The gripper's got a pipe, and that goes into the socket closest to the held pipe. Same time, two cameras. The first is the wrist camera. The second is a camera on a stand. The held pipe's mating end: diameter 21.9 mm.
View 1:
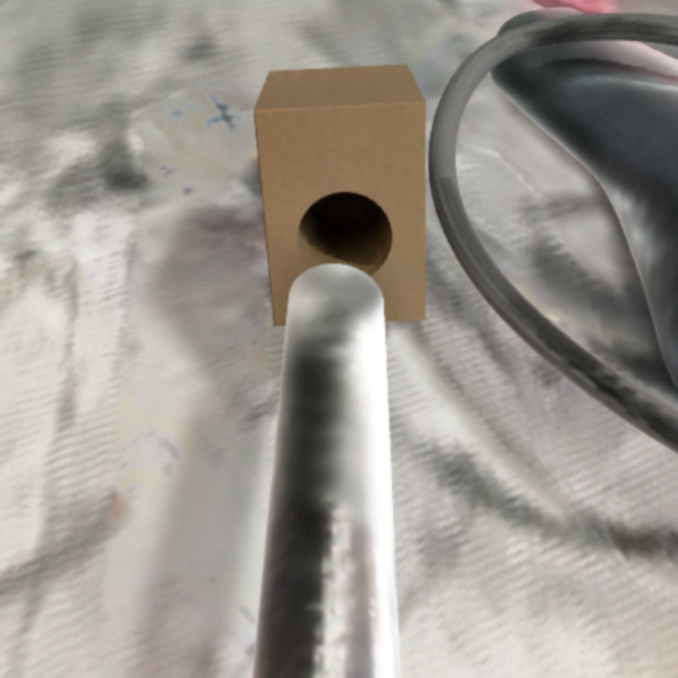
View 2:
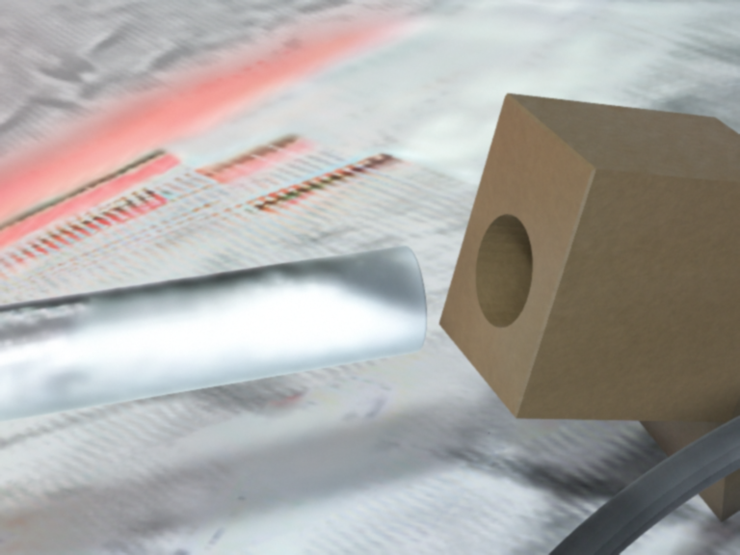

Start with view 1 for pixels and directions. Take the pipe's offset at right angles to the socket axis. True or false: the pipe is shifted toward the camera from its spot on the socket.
False
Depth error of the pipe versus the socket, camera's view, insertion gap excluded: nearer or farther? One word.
farther
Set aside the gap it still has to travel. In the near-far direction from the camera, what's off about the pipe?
It's too far from the camera.
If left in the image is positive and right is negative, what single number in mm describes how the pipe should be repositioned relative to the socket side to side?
-2.4 mm
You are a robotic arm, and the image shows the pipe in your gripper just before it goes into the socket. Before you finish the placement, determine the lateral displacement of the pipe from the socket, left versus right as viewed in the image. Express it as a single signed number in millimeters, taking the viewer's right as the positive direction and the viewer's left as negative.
-2.4 mm
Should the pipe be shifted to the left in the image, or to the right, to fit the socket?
It should be shifted to the right.
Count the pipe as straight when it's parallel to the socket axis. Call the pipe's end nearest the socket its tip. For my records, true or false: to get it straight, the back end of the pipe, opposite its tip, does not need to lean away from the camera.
True
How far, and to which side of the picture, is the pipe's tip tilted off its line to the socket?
2° to the right
